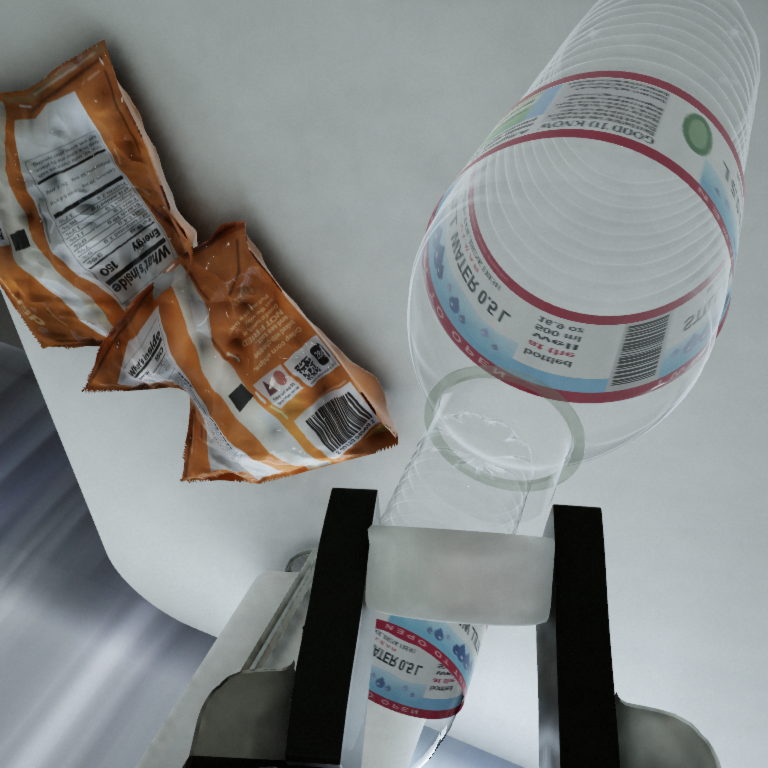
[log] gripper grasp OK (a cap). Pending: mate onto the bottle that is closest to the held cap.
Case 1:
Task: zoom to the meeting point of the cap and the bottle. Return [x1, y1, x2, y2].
[270, 380, 570, 680]
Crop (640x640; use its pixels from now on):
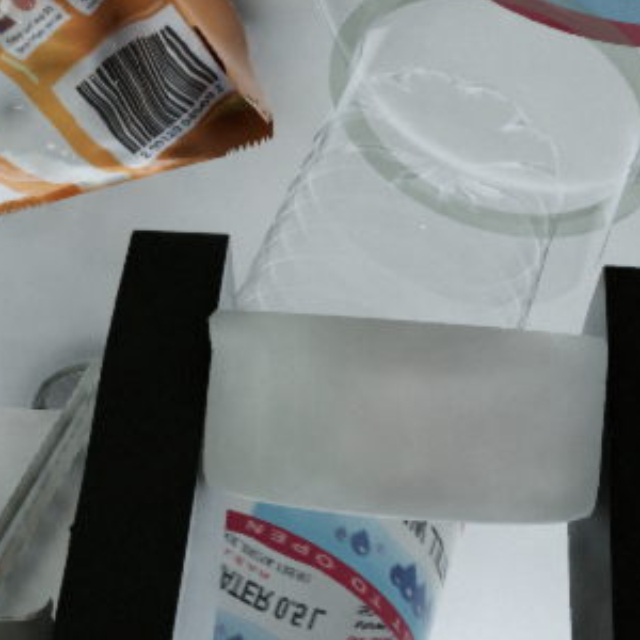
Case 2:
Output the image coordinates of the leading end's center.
(404, 325)
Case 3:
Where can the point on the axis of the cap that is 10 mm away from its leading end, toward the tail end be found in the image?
(397, 474)
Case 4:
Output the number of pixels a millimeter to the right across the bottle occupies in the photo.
13.6
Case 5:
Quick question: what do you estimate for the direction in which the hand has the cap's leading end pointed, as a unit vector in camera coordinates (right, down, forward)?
[0.07, -0.97, 0.21]
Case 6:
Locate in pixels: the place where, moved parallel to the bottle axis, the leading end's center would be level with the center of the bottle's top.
(454, 203)
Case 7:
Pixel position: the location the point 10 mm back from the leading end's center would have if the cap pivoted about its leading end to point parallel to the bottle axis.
(357, 441)
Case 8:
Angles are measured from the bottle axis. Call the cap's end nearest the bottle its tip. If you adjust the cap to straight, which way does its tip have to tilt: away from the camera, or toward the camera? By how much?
Away from the camera, 34.8 degrees
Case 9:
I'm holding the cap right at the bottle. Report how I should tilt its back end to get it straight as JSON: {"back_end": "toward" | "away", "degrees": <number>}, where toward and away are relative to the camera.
{"back_end": "toward", "degrees": 34.8}
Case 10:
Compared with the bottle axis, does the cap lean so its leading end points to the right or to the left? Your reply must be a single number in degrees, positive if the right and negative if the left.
-19.3
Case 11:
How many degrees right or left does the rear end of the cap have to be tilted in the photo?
19.3° left.
